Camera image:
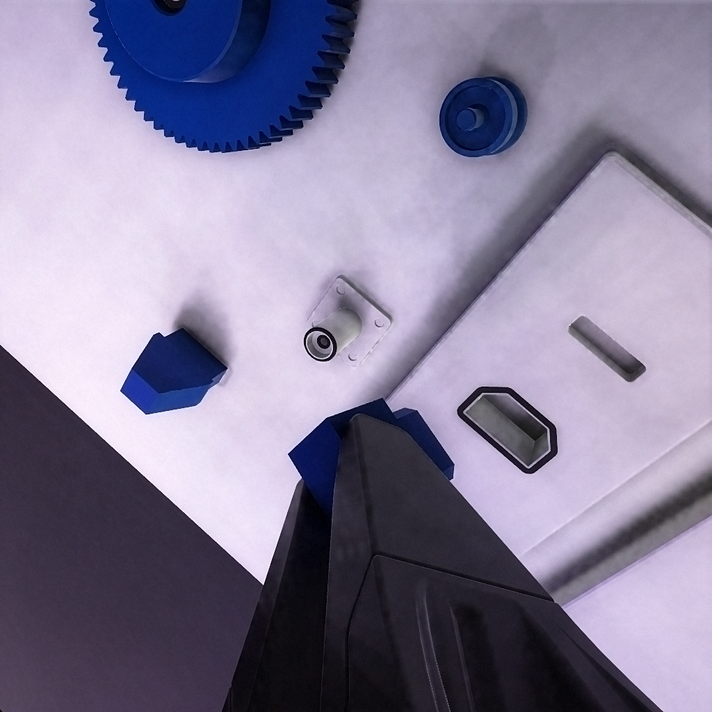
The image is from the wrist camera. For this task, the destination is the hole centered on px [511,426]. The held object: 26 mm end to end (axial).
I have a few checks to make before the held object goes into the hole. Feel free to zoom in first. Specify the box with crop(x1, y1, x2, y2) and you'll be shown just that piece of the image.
crop(360, 270, 690, 600)
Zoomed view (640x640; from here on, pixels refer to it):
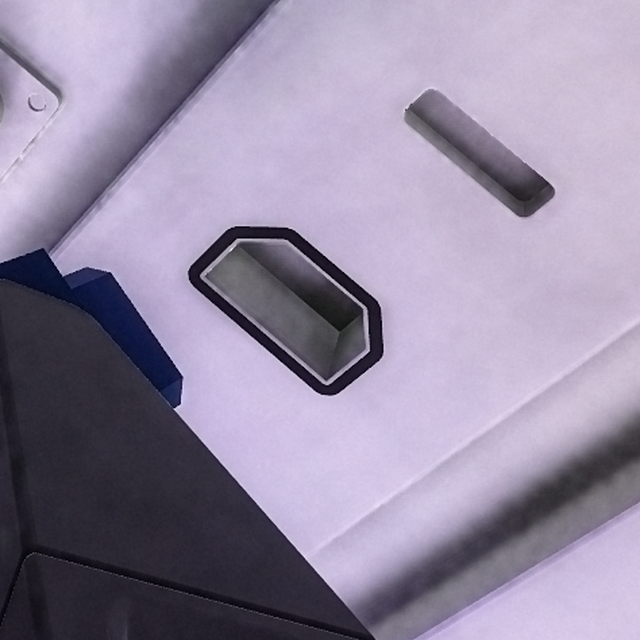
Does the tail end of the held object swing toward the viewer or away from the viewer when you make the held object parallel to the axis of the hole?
away
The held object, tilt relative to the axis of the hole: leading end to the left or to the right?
right
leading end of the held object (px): [120, 343]
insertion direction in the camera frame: [0.39, -0.37, 0.84]
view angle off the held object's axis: 35°
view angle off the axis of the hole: 30°
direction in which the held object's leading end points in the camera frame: [0.60, -0.15, 0.79]
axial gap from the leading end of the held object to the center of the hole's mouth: 22.1 mm
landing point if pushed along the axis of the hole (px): [176, 250]
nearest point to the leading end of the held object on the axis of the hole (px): [255, 407]
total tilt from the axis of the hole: 18°
